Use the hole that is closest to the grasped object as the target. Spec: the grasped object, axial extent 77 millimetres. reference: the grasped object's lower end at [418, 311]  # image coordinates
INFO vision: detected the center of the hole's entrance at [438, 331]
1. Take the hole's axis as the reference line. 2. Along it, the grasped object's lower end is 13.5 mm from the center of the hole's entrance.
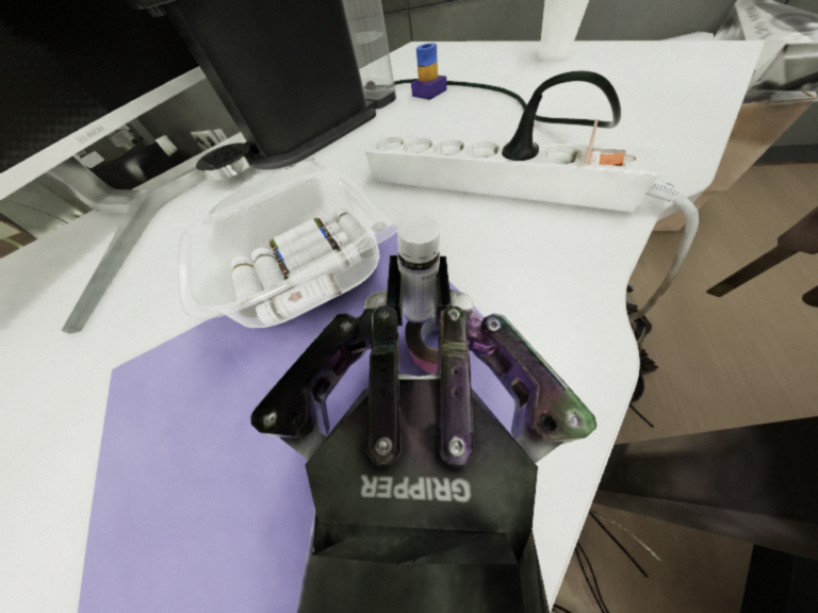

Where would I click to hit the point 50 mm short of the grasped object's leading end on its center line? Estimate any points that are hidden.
[418, 265]

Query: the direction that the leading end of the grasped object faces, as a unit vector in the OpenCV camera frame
[0.03, 0.54, 0.84]

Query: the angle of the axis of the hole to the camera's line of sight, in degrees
27°

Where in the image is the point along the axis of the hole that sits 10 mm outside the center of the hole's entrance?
[437, 325]

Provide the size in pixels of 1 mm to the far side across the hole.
1.2

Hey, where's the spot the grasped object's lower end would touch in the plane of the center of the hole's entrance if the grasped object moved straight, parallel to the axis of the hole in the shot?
[420, 320]

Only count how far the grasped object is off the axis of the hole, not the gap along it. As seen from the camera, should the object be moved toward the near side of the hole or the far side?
near

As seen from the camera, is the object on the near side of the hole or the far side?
far

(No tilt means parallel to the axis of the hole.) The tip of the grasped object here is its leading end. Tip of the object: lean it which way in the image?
Right

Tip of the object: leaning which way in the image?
Left
